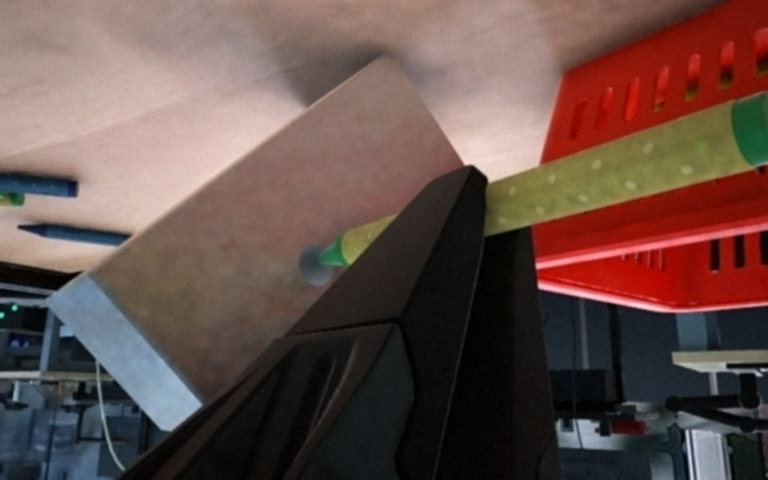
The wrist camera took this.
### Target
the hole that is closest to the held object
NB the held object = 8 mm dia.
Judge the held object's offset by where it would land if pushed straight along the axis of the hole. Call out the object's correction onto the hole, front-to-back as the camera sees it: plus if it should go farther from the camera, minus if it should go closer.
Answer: +0.8 mm

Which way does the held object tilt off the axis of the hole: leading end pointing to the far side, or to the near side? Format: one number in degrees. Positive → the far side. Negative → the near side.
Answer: -0.6

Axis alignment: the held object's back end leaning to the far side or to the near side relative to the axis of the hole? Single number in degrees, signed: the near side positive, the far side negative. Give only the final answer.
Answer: -0.6

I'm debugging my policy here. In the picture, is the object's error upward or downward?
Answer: Upward

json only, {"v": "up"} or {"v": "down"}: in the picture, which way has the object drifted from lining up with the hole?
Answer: {"v": "up"}

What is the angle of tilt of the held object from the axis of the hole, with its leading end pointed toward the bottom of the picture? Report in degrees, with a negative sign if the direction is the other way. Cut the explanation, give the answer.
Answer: -0.5

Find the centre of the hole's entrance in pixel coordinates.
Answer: (317, 264)

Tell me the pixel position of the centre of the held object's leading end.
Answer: (321, 259)

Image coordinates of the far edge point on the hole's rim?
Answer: (333, 259)

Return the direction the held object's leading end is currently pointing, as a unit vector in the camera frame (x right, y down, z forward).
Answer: [-0.61, 0.18, 0.77]

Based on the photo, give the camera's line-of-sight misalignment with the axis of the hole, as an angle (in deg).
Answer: 32.2

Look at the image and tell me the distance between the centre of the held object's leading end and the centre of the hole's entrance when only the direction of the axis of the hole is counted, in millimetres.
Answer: 3.6

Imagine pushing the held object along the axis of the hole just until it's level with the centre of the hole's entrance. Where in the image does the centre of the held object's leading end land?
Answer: (312, 261)

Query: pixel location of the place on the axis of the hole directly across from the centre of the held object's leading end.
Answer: (325, 262)

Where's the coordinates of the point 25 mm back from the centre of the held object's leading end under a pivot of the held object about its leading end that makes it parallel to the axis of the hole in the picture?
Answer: (389, 237)

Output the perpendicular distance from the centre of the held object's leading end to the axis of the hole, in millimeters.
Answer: 1.2
